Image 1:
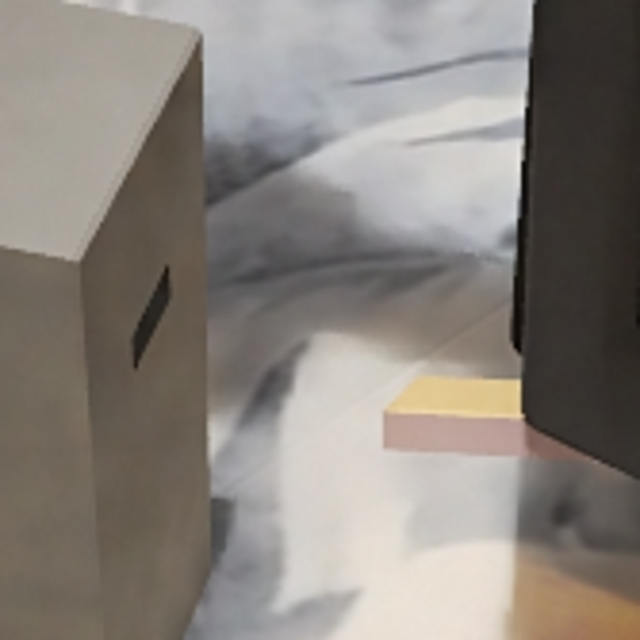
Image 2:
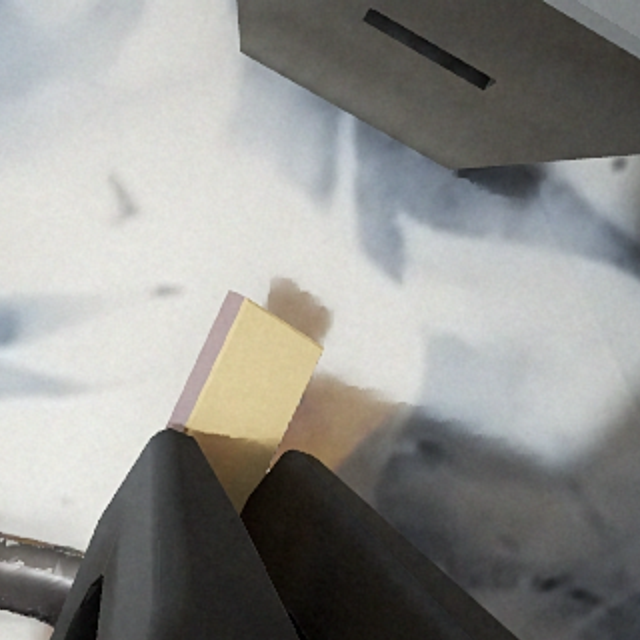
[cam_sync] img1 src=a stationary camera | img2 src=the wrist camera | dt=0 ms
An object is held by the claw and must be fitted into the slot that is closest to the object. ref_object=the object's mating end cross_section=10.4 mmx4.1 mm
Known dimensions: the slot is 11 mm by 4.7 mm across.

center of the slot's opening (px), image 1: (151, 316)
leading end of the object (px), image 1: (394, 411)
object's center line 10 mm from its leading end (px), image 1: (499, 416)
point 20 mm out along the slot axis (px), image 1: (365, 358)
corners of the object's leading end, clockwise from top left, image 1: (405, 373), (406, 413), (382, 450), (381, 408)
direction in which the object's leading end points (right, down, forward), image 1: [-0.99, -0.04, 0.10]
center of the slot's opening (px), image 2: (429, 50)
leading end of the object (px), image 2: (281, 314)
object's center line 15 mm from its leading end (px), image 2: (214, 458)
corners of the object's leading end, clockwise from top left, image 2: (228, 289), (247, 296), (333, 338), (312, 329)
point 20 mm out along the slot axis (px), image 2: (296, 292)
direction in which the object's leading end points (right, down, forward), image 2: [0.41, -0.89, -0.20]
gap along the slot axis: 23 mm
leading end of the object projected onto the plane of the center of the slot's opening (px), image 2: (417, 66)
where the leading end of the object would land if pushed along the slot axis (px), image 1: (155, 364)
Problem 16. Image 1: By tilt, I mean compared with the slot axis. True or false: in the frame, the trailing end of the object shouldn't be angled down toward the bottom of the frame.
False
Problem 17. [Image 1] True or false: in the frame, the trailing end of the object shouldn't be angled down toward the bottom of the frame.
False
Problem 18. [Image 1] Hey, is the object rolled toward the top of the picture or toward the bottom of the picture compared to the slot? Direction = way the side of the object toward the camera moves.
up
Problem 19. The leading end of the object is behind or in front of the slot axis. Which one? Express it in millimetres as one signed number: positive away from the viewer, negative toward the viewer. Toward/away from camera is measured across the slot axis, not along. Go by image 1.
5
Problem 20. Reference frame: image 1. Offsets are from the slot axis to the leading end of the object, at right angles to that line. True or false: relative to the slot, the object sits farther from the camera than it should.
True
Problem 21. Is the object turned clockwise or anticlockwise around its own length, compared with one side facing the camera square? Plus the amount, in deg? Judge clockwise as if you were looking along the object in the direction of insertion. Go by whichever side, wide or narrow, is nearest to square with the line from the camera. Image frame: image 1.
anticlockwise, 20°
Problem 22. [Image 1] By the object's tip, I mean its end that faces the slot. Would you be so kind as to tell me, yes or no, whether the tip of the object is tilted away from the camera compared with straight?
Yes
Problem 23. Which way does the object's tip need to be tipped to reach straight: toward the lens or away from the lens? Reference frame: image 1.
Toward the lens, by 4°.
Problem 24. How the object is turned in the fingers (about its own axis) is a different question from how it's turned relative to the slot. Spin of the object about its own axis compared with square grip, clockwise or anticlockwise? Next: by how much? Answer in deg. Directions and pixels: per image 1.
clockwise, 9°
